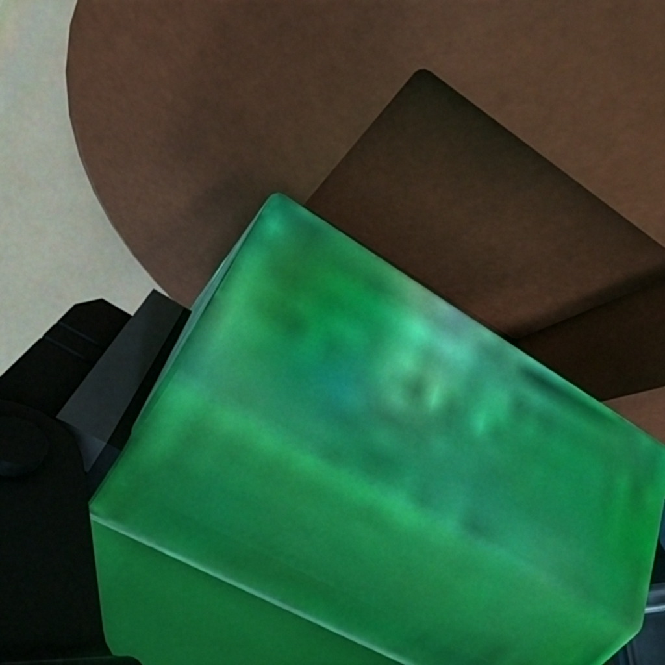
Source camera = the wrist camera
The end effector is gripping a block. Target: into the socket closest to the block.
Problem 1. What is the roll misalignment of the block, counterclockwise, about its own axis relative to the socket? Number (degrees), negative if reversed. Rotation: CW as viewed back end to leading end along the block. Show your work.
Across its leading end, its midline runs from [213, 275] to [523, 461]
Matched to the socket, that would run from [213, 274] to [521, 461]
So it's rolled about 1° counterclockwise
Answer: 1

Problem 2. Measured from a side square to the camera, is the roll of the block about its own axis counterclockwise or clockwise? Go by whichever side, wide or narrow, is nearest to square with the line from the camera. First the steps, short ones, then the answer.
Across its leading end, its midline runs from [213, 275] to [523, 461]
Square to the camera, that would run from [208, 303] to [561, 451]
So it's rolled about 21° clockwise
Answer: Clockwise

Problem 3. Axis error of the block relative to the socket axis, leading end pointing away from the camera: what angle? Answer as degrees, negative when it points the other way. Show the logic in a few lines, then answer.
If it were straight, the block would be seen about 65° from end-on
It's seen about 68° from end-on
Its back end leans 68 - 65 = 3° away from the camera, so its leading end points towards the camera
Answer: -3

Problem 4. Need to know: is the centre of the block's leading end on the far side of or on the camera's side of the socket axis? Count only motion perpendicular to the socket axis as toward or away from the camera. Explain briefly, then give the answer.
Leading end at [379, 375], socket at [470, 310]
Gap along the axis ≈ 13.6 mm
Pushed straight in, it lands at [402, 309]
Its miss has a component of 18.7 px away from the camera
Scale that way ≈ 3.19 px/mm
Offset = 18.7 / 3.19 = 5.9 mm
Answer: Far side

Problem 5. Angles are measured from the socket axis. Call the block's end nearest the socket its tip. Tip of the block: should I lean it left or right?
Left.

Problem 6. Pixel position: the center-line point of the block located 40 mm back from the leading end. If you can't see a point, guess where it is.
[276, 624]

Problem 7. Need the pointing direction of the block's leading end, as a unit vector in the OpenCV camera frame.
[0.39, -0.83, 0.40]

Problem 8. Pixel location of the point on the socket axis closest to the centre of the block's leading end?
[450, 381]

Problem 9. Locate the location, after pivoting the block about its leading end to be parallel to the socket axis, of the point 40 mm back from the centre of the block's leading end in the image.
[291, 630]
